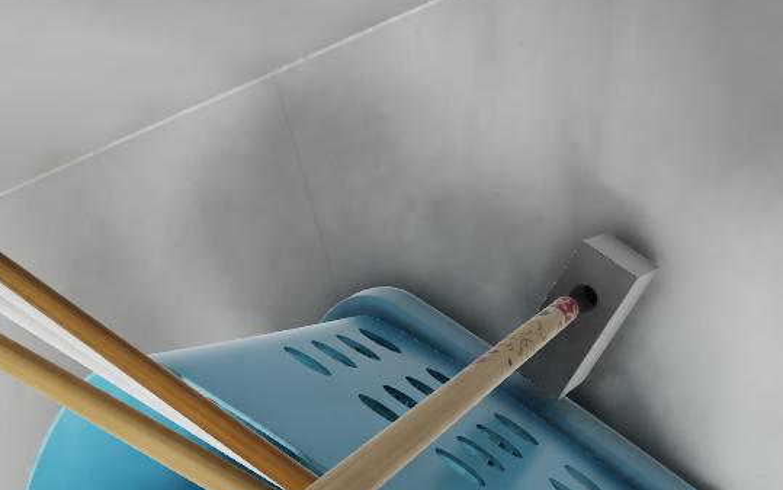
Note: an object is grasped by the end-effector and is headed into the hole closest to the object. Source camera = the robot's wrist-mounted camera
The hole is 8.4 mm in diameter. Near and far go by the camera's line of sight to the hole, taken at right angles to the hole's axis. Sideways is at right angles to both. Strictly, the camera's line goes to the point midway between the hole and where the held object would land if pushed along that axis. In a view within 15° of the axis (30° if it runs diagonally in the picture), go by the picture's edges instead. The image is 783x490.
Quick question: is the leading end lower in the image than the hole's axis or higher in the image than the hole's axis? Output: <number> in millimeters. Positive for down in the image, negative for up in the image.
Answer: 0.4
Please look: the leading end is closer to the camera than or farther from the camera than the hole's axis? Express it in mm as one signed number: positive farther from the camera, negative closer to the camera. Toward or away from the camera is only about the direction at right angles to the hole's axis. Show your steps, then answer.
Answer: Leading end at (567, 308), hole at (583, 298)
Gap along the axis ≈ 11.9 mm
Pushed straight in, it lands at (578, 302)
Its miss has a component of 5.5 px farther from the camera
Scale that way ≈ 3.25 px/mm
Offset = 5.5 / 3.25 = 1.7 mm
Final answer: 1.7
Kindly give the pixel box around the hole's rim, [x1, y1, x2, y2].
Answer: [569, 284, 597, 313]
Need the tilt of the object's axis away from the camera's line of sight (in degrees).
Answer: 19
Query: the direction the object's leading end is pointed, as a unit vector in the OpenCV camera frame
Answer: [0.38, -0.14, 0.92]
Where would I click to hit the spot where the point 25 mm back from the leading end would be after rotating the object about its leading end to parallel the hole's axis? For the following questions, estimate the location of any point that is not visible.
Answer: (539, 321)
